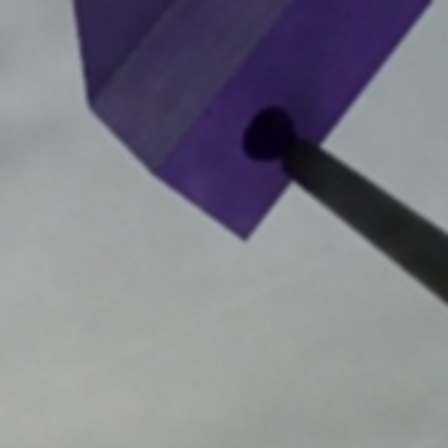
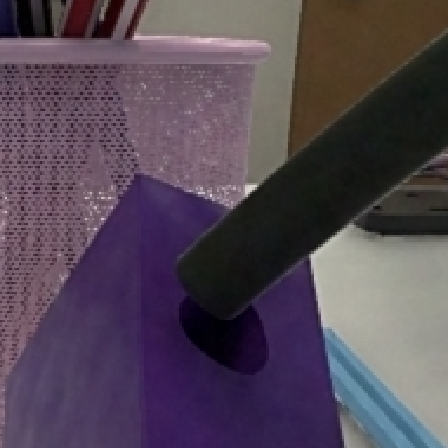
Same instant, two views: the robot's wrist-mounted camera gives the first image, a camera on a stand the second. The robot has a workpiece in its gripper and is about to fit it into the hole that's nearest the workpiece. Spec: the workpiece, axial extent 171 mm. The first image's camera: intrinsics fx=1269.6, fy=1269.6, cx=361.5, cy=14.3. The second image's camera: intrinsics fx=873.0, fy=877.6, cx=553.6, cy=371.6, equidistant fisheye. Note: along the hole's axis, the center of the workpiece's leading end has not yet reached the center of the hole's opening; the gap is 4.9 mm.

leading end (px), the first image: (301, 159)
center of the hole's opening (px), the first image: (269, 135)
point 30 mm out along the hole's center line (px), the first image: (348, 195)
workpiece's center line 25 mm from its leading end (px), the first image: (353, 198)
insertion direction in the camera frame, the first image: [-0.45, -0.21, 0.87]
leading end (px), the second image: (208, 282)
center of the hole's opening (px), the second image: (226, 327)
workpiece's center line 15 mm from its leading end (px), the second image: (328, 181)
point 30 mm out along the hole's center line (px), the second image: (438, 109)
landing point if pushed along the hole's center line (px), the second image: (182, 314)
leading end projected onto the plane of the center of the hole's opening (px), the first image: (289, 150)

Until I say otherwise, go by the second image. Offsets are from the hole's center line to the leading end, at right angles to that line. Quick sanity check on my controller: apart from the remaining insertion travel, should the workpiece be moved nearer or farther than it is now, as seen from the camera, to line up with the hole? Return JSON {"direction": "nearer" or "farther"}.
{"direction": "farther"}

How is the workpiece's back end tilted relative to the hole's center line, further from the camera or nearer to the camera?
further

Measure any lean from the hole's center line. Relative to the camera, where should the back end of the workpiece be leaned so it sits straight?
Toward the camera

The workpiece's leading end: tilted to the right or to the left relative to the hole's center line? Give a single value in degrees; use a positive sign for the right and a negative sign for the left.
-6.6

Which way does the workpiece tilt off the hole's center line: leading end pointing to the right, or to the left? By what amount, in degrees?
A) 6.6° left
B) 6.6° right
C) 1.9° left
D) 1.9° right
A

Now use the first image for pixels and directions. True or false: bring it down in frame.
False

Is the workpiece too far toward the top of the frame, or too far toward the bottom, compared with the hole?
Too far toward the bottom
